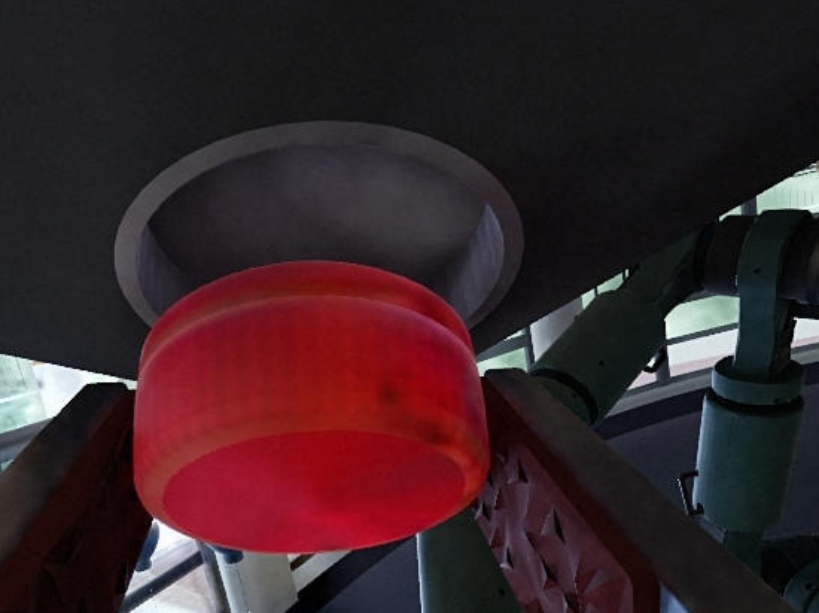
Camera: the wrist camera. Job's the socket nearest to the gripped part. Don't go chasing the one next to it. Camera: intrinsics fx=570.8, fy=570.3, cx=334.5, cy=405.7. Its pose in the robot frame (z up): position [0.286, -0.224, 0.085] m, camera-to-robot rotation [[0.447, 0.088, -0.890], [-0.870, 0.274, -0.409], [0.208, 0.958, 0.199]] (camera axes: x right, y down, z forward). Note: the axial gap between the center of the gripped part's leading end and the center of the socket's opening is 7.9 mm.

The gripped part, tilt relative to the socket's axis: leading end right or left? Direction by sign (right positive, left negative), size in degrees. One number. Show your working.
Leading end at (309, 378)
10 mm back along its center line: (313, 447)
If it were straight, that would be at (312, 452)
The difference has a component of 0.7 px right
At about 8.34 px/mm, that's 0.7 / 8.34 = 0.1 mm
Its back end leans asin(0.1 / 10) = 1° that way, so its leading end points left
Answer: -1
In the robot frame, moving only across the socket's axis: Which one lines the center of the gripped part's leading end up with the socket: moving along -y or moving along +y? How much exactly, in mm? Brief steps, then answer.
Move right ≈ 2.2 mm, along [0.42, -0.89, 0.16]
Move to the far side ≈ -8.2 mm, along [-0.78, -0.26, 0.57]
y: 2.2 × -0.89 + -8.2 × -0.26 = 0.2 mm
Answer: 0.2 mm +y
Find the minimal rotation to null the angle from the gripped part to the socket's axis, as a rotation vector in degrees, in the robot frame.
[3, -8, 2]
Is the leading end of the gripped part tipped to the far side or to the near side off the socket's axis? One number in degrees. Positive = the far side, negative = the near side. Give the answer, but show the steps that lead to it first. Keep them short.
If it were straight, the gripped part would be seen about 64° from end-on
It's seen about 55° from end-on
Its back end leans 64 - 55 = 9° to the near side, so its leading end points to the far side
Answer: +9
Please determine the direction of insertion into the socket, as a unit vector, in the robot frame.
[-0.46, -0.36, -0.81]
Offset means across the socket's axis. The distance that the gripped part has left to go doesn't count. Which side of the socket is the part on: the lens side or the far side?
the far side
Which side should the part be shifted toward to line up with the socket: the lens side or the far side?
the lens side
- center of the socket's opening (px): (322, 288)
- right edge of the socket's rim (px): (497, 279)
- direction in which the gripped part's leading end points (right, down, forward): [-0.07, -0.84, 0.53]
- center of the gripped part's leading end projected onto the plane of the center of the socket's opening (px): (306, 325)
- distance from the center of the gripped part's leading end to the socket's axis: 8.5 mm
